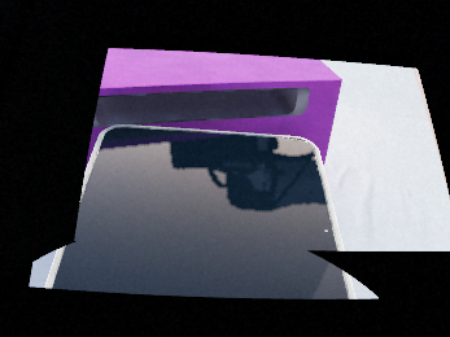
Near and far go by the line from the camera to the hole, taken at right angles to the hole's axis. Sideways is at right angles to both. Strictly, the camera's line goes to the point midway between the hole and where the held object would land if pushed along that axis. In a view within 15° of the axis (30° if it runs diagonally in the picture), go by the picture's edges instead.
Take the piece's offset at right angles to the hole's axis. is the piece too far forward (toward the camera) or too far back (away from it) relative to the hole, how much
too far back, 7.1 mm
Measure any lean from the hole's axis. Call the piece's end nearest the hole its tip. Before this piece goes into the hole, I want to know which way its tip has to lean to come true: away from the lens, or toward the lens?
Toward the lens
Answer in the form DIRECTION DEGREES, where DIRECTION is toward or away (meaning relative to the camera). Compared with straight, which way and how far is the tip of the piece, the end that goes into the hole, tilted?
away 7
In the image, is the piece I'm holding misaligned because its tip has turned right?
Yes
